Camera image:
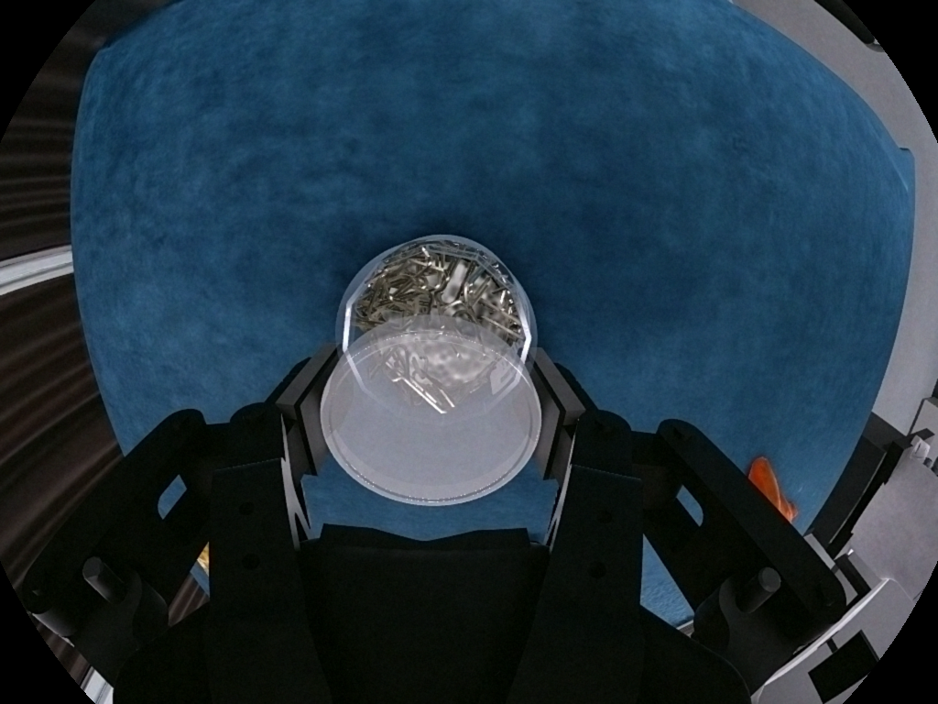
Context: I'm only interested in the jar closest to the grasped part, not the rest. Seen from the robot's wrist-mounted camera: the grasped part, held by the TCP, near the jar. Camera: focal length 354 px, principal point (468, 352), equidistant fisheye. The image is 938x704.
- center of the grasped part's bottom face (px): (430, 414)
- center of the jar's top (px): (434, 343)
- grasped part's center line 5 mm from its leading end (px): (430, 425)
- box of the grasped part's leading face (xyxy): [328, 315, 534, 485]
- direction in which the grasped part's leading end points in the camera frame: [-0.06, -0.43, 0.90]
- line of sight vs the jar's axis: 20.1°
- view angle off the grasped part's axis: 35.9°
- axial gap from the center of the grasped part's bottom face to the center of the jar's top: 4.4 mm
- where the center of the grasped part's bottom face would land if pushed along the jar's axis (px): (432, 406)
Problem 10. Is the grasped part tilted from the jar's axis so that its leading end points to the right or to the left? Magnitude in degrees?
left, 3.9°
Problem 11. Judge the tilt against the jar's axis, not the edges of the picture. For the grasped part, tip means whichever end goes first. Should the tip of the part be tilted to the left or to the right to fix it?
The tip should be tilted to the right.
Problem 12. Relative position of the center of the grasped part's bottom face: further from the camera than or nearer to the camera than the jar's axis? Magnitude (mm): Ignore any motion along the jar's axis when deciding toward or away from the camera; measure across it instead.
further, 18.7 mm
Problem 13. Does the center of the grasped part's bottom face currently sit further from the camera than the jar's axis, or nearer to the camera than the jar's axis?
further
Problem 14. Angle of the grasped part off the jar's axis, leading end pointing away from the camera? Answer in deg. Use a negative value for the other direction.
-4.2
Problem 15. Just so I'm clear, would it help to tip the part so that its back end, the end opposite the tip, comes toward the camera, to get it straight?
Yes
